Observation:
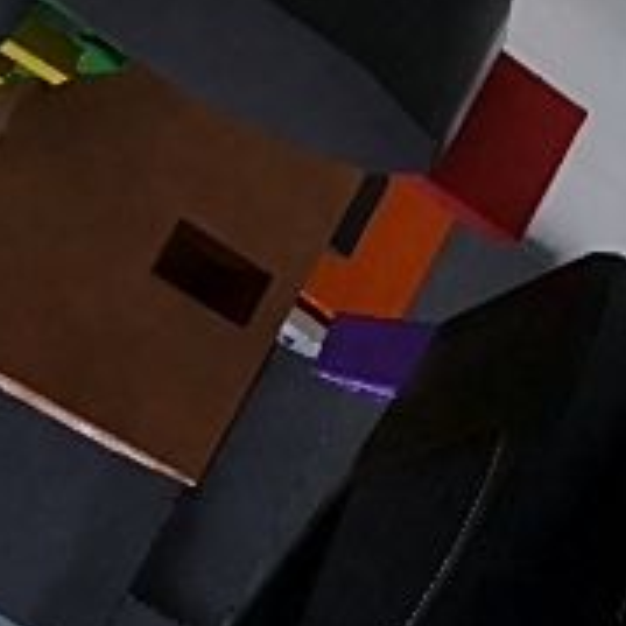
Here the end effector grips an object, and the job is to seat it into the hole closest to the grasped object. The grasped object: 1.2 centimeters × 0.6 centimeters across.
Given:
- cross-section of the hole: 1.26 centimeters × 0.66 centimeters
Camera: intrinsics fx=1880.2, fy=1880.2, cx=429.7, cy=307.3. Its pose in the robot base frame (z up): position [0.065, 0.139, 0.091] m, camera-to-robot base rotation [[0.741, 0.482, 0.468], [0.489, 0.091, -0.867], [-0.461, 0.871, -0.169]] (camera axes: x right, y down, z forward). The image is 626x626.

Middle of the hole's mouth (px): [213, 274]
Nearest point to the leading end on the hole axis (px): [351, 300]
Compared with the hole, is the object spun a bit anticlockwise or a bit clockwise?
anticlockwise
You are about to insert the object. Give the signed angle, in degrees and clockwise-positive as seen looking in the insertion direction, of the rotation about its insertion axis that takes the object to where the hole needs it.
+7°
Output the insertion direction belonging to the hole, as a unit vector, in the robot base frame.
[0.00, -1.00, 0.00]
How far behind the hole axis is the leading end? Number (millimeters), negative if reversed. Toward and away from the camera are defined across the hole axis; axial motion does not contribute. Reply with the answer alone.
4.2
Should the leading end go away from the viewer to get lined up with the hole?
No
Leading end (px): [378, 365]
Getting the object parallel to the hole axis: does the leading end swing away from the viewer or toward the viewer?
Toward
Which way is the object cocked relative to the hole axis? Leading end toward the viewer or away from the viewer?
Away
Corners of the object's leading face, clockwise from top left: [334, 310], [445, 359], [421, 419], [309, 371]
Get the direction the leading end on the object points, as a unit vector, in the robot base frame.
[0.13, -0.99, -0.01]
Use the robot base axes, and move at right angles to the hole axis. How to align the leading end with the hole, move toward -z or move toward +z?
-z
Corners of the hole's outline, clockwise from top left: [180, 216], [274, 276], [244, 330], [149, 271]
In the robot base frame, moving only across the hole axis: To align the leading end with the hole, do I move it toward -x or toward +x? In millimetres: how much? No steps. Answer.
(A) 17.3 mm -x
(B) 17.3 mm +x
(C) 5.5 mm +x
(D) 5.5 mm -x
D
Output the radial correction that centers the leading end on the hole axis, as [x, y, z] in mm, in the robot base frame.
[-5.5, 0.0, -3.7]
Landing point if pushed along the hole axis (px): [237, 329]
